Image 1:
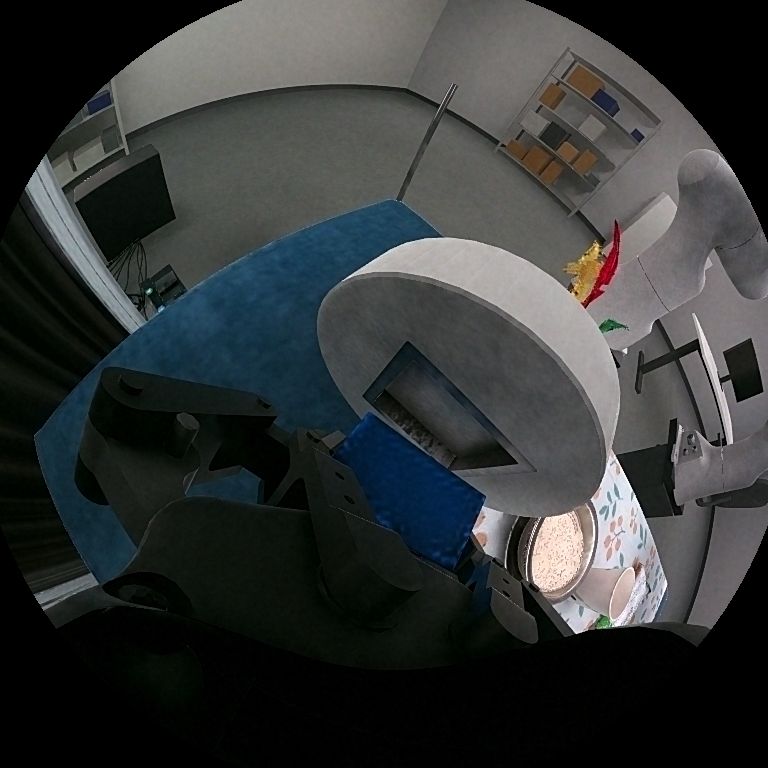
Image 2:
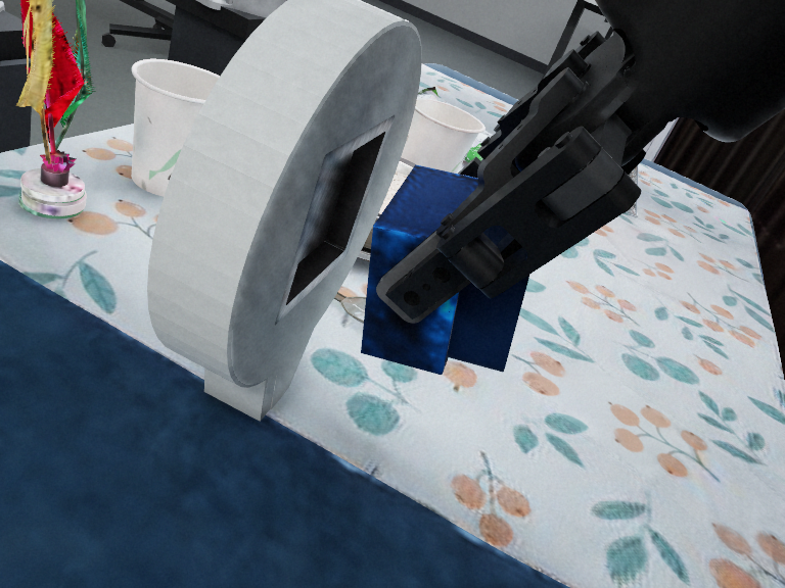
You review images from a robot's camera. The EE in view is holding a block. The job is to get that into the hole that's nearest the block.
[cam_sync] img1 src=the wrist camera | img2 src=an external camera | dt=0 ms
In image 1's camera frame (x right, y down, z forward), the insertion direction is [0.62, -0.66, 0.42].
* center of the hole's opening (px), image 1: [435, 428]
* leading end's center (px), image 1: [402, 474]
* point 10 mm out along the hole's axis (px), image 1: [424, 443]
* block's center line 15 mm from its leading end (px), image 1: [387, 498]
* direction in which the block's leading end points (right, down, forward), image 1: [0.51, -0.62, 0.60]
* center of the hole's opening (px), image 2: [337, 215]
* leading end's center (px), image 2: [388, 256]
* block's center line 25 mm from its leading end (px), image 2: [443, 270]
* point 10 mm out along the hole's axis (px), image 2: [358, 225]
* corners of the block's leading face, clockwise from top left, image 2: [416, 163], [400, 279], [360, 354], [373, 225]
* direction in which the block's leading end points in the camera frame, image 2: [-0.95, -0.24, 0.18]
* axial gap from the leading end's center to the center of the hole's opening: 27.0 mm
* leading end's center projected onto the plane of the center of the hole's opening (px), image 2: [335, 230]
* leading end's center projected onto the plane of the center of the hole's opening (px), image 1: [432, 436]
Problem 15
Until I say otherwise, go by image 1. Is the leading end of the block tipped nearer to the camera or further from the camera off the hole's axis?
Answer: further
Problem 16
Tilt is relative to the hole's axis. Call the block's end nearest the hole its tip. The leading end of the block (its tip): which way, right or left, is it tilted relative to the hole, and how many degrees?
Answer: Left, 6°
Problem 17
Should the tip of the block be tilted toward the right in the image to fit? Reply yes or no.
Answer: yes
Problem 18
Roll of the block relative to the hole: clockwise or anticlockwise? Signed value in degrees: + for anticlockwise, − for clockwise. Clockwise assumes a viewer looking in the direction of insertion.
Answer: 6
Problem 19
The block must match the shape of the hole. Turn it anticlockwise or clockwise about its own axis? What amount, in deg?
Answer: 6° clockwise
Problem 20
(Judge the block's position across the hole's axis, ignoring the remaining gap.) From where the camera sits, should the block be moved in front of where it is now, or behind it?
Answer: in front
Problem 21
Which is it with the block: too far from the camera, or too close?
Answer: Too far from the camera, 9.9 mm.
